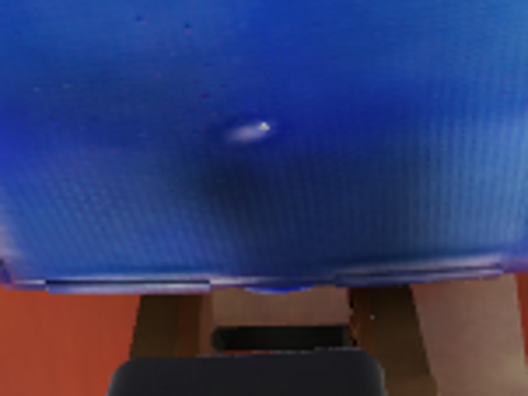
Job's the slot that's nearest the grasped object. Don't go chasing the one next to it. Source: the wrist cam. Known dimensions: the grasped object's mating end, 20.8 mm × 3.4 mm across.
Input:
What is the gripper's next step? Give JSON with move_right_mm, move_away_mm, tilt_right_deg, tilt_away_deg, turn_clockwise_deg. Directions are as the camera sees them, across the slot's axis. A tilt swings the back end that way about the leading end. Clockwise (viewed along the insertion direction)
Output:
{"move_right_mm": 0.1, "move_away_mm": -1.7, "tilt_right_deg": 0, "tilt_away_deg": 1, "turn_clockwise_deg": 1}
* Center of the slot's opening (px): (284, 338)
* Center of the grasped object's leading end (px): (280, 285)
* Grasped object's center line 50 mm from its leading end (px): (266, 97)
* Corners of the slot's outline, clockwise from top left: (220, 328), (348, 325), (349, 347), (219, 350)
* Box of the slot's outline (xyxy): [219, 325, 349, 350]
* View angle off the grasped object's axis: 26°
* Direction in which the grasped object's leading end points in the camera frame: [0.07, 0.69, 0.72]
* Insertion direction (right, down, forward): [0.08, 0.70, 0.71]
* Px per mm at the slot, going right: 6.0
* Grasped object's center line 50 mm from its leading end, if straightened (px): (264, 92)
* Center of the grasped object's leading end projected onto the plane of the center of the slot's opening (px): (283, 329)
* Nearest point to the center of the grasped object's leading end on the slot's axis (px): (281, 295)
